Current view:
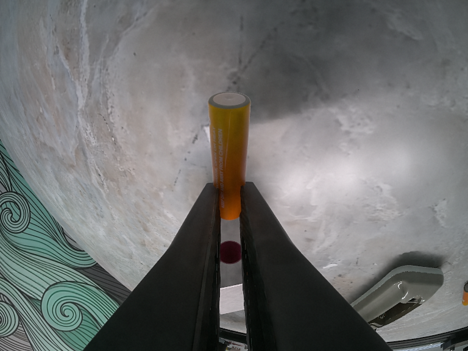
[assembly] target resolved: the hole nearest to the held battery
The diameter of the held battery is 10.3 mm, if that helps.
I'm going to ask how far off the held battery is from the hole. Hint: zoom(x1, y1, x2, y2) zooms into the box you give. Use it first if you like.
zoom(110, 120, 310, 320)
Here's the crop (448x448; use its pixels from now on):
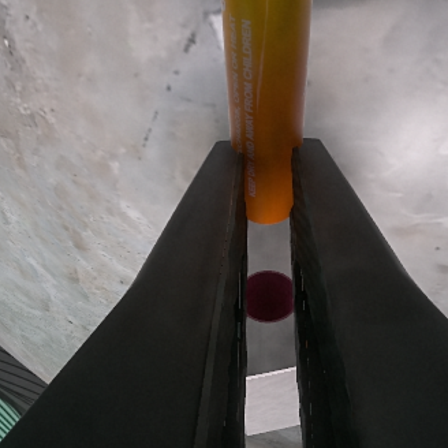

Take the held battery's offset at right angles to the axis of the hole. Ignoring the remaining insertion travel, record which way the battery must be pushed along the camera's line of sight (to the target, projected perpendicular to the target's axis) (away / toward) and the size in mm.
Toward, 2.3 mm

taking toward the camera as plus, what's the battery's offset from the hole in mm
-2.3 mm

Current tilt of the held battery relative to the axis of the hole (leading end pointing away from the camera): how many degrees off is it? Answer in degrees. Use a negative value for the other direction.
4

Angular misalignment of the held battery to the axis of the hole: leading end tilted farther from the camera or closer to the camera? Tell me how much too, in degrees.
Farther, 4 degrees

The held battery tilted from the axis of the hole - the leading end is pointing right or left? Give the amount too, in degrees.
0 degrees

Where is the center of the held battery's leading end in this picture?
(266, 204)

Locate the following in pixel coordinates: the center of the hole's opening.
(267, 295)

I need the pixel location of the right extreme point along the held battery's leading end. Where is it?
(297, 204)

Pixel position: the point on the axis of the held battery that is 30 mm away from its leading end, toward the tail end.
(266, 57)

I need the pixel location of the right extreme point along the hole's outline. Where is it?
(296, 295)

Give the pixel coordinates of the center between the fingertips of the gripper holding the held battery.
(267, 182)

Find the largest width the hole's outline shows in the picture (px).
57 px

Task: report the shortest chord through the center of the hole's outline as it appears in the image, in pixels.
48 px

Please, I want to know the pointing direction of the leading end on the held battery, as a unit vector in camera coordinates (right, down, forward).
[-0.01, 0.72, 0.69]

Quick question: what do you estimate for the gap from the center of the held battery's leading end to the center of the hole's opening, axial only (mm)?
26.0 mm

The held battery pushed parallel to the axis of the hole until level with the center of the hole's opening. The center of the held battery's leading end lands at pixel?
(268, 286)

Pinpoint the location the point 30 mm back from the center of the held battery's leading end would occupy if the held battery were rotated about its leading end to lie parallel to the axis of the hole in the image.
(264, 47)
